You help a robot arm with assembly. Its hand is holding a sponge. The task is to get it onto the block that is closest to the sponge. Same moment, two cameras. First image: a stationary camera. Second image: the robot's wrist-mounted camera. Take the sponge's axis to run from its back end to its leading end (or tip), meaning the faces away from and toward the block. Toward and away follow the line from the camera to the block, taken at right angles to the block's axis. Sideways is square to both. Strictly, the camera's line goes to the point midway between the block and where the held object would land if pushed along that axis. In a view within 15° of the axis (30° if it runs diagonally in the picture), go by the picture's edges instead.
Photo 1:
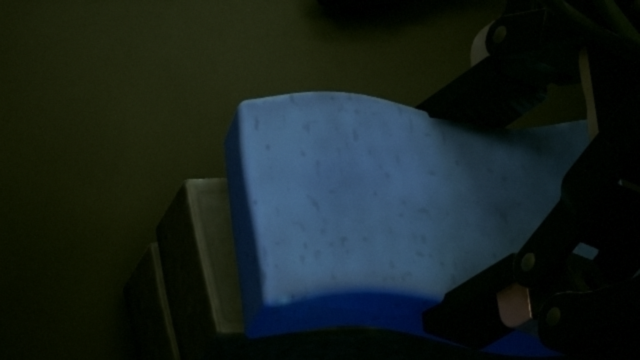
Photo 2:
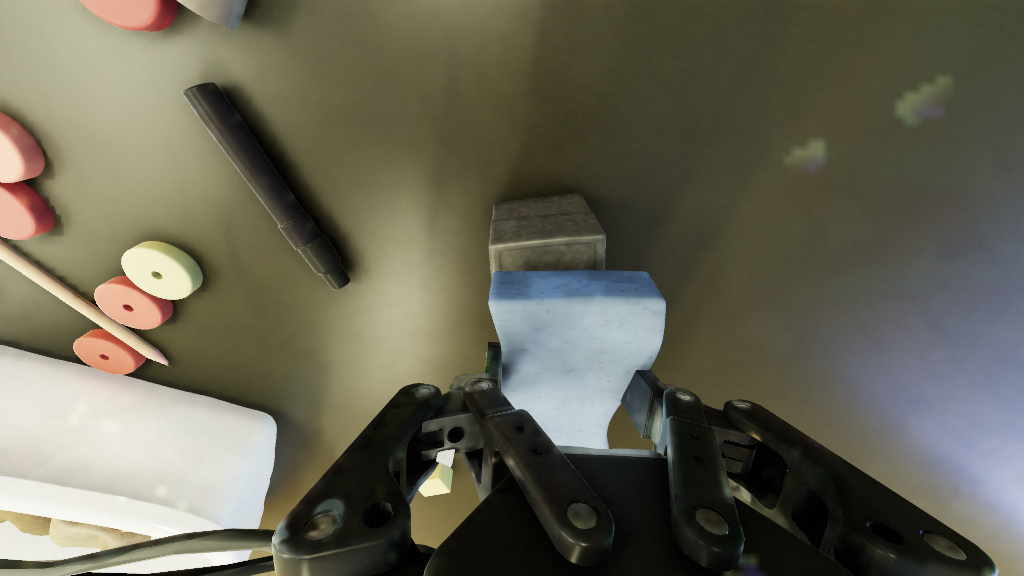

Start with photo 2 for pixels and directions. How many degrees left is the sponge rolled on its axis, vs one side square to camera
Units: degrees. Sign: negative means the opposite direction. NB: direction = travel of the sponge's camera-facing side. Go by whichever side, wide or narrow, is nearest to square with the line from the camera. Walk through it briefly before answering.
Across its leading end, its midline runs from [490, 354] to [623, 360]
Square to the camera, that would run from [491, 364] to [625, 350]
So it's rolled about 13° right
Final answer: -13

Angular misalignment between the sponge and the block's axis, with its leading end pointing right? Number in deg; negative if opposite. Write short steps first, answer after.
Leading end at [557, 357]
20 mm back along its center line: [562, 391]
If it were straight, that would be at [563, 389]
The difference has a component of 1.3 px left
At about 2.21 px/mm, that's 1.3 / 2.21 = 0.6 mm
Its back end leans asin(0.6 / 20) = 2° that way, so its leading end points right
Final answer: 2

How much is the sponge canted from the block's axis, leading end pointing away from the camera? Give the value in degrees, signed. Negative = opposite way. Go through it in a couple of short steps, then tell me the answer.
If it were straight, the sponge would be seen about 46° from end-on
It's seen about 50° from end-on
Its back end leans 50 - 46 = 4° away from the camera, so its leading end points toward the camera
Final answer: -4

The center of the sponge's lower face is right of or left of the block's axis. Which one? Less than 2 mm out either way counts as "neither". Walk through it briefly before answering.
Leading end at [557, 357], block at [550, 348]
Gap along the axis ≈ 7.2 mm
Pushed straight on, it lands at [555, 347]
Its miss has a component of 5.0 px right
Scale that way ≈ 1.93 px/mm
Offset = 5.0 / 1.93 = 2.6 mm
Final answer: Right

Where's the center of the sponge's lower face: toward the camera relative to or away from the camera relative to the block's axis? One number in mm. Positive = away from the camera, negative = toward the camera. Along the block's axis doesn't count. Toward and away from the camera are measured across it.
-0.2

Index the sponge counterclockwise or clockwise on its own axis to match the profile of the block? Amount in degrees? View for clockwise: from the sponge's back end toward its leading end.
Counterclockwise, 9°

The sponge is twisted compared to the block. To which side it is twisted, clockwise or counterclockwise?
Clockwise

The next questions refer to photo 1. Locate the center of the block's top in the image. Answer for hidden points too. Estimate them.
[409, 250]

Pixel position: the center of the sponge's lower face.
[422, 245]

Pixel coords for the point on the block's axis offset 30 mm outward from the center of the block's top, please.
[449, 197]

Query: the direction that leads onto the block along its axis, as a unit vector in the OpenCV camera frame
[-0.33, 0.50, 0.80]

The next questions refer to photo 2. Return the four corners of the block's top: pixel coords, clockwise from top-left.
[486, 243], [608, 232], [594, 419], [512, 425]

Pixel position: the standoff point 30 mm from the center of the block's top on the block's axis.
[558, 395]

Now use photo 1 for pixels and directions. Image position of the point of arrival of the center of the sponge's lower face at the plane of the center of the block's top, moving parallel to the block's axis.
[412, 258]
